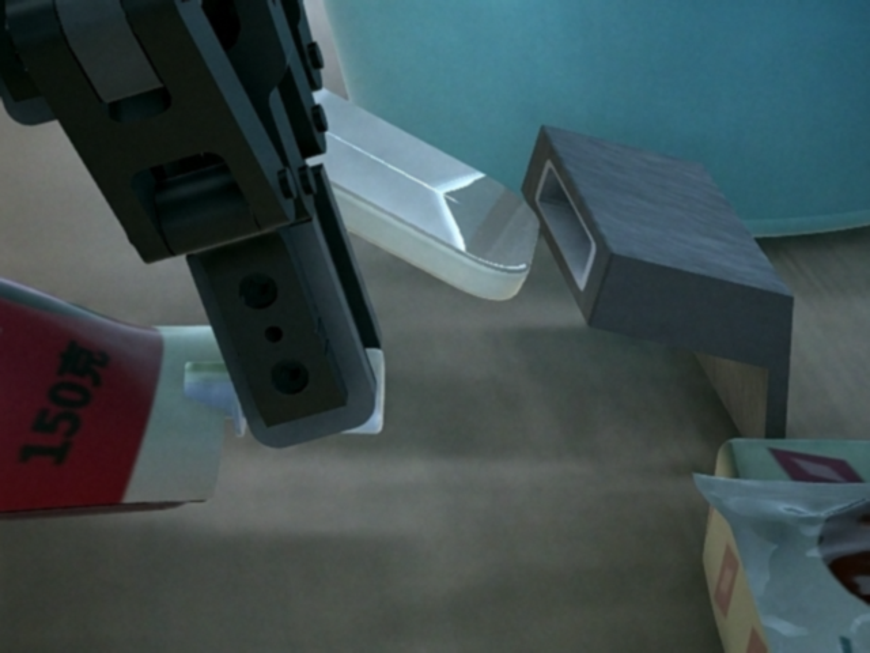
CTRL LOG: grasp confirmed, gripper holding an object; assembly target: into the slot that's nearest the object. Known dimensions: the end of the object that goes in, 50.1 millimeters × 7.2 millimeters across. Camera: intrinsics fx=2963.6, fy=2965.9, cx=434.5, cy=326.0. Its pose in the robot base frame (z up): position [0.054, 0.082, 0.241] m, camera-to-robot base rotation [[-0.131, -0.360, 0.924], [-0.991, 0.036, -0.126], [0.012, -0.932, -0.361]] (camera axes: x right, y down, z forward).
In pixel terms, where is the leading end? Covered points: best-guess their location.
[529, 259]
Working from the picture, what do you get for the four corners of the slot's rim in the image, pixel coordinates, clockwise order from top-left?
[549, 163], [593, 244], [580, 284], [537, 201]
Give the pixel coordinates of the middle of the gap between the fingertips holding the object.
[94, 50]
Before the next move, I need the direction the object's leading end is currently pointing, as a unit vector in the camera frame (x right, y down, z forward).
[0.88, 0.47, 0.08]
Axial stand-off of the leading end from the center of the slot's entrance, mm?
7.6 mm
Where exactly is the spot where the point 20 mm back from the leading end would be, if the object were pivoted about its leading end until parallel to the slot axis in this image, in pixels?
[436, 237]
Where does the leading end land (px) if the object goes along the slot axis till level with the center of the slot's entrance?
[564, 267]
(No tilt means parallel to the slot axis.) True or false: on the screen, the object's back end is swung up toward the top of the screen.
True
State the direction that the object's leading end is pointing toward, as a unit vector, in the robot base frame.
[-0.21, -0.87, -0.45]
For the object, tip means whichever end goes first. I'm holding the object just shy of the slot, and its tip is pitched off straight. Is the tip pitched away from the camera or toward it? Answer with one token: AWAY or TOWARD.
TOWARD
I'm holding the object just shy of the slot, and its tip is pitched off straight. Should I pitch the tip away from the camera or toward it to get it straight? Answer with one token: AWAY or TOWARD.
AWAY
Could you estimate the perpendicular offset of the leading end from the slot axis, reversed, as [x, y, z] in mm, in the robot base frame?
[10.8, -1.7, 6.0]
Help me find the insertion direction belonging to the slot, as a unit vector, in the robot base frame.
[0.00, -0.96, -0.27]
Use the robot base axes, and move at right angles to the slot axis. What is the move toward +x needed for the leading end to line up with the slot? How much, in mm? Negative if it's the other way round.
10.8
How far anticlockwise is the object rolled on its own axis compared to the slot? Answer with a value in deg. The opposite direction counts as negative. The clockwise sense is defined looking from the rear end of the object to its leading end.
-5
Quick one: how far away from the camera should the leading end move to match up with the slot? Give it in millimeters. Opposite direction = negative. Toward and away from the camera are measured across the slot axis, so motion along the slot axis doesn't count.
8.5
